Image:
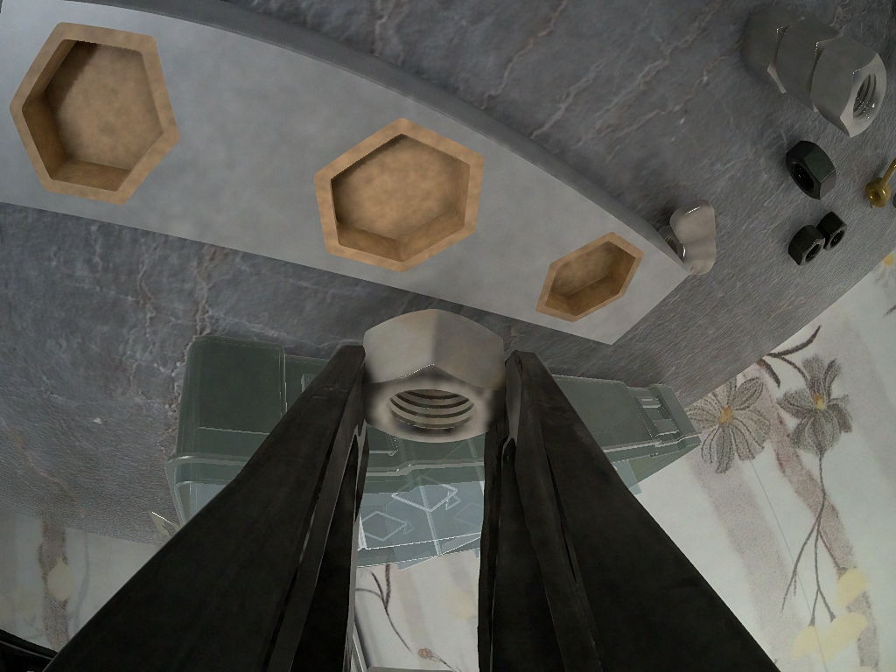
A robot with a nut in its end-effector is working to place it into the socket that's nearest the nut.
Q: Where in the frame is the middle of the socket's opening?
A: x=401, y=204

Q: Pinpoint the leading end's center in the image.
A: x=433, y=352

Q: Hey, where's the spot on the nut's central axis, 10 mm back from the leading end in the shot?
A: x=430, y=400

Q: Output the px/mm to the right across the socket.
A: 5.4

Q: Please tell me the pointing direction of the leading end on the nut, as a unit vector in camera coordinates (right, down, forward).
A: [0.02, -0.79, 0.62]

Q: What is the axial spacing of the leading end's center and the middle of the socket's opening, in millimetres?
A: 21.3 mm

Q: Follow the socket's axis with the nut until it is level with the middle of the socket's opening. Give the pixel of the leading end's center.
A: x=410, y=273

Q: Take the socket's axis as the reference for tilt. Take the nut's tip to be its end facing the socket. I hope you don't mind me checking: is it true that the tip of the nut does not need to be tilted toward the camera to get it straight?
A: No

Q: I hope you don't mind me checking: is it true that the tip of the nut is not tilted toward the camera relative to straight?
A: Yes

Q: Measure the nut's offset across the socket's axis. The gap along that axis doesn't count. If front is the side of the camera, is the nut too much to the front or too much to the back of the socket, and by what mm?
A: Too much to the back, 17.9 mm.

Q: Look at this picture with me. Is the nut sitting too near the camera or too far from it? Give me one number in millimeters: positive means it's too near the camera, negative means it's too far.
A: -17.9 mm

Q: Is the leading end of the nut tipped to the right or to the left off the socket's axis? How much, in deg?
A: right, 16°

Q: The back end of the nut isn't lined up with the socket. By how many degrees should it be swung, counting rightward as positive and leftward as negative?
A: +16°

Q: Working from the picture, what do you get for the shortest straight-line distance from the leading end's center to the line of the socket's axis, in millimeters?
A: 18.0 mm
